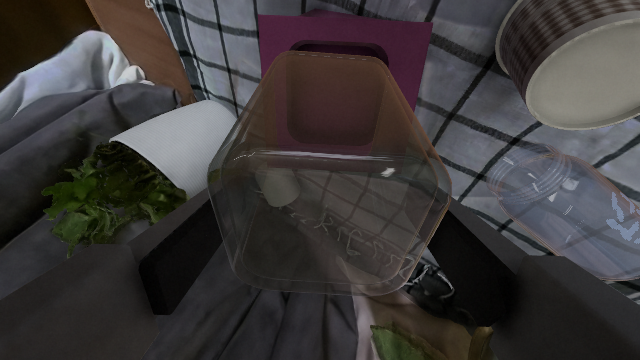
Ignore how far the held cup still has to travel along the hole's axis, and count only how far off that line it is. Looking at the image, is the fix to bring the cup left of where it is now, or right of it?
The fix is to bring it right.

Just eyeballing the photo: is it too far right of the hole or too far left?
It's too far left.

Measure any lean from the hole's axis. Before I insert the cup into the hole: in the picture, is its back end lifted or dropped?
Dropped

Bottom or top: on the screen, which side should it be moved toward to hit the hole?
top
